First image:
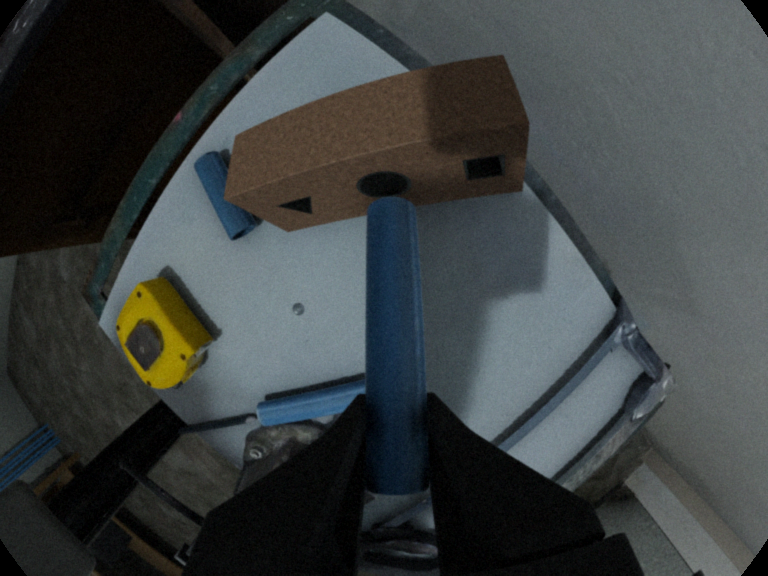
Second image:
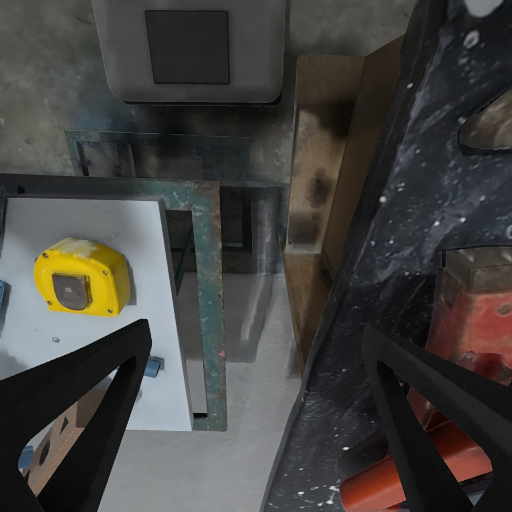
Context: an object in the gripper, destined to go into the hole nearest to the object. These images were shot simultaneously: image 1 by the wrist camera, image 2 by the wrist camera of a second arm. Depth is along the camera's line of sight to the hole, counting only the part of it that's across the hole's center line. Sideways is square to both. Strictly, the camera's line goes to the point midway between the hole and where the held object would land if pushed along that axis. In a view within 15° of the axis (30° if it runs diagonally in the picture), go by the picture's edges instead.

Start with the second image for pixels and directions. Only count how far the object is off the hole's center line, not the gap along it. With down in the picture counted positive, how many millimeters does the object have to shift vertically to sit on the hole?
-3 mm
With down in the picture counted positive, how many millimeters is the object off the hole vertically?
3 mm
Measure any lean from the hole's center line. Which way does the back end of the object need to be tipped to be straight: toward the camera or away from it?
The back end needs to be tipped away from the camera.
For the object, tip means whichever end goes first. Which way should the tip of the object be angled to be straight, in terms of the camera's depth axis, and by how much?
Toward the camera, 5°
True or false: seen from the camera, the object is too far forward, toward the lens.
False
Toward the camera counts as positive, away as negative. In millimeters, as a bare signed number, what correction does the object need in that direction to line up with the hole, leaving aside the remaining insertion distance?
2
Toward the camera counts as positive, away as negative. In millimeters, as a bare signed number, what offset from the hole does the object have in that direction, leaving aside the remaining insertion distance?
-2
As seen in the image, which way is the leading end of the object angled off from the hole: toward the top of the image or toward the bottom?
top
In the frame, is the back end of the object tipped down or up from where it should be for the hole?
down
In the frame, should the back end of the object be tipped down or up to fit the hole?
up
